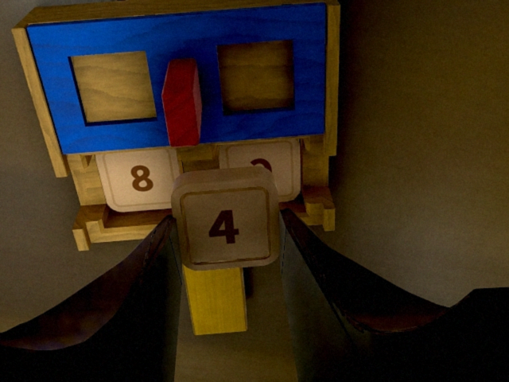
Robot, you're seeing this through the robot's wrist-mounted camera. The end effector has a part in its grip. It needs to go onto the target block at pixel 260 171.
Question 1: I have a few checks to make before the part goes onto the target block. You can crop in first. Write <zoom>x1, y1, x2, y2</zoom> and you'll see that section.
<zoom>50, 10, 310, 270</zoom>
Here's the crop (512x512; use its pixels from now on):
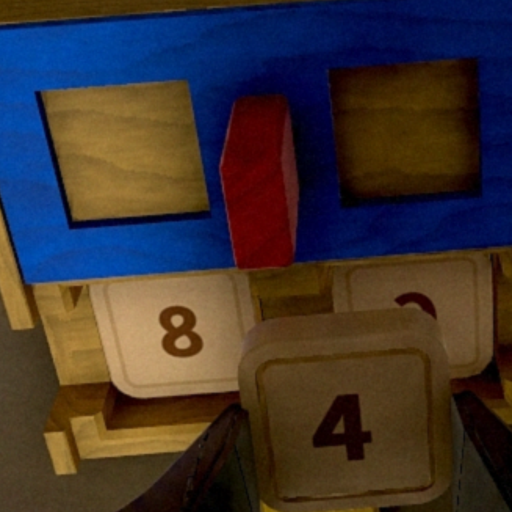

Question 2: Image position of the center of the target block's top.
(414, 318)

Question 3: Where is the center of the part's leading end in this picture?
(348, 399)

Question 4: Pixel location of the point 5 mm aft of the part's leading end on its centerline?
(348, 418)

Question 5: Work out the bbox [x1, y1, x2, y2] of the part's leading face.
[235, 302, 450, 488]

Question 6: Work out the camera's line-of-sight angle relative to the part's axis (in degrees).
31.2°

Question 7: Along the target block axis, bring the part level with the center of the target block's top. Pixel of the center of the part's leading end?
(345, 267)

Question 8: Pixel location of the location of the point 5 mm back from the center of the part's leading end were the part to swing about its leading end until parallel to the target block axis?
(348, 420)

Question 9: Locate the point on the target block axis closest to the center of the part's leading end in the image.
(430, 454)

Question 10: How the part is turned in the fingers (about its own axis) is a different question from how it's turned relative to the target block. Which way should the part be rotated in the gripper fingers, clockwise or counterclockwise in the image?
Clockwise

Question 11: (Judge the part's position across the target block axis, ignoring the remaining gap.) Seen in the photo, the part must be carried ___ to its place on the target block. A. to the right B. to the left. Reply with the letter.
A

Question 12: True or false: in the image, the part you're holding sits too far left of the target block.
True

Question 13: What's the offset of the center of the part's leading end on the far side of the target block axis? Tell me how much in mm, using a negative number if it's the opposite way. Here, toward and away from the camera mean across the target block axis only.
-11.0

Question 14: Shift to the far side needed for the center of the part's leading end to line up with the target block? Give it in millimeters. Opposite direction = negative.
+11.0

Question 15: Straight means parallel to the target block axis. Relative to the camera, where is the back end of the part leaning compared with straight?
Toward the camera

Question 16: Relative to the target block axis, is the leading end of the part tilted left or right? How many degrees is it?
left, 0.6°

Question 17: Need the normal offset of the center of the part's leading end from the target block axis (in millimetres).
15.8 mm
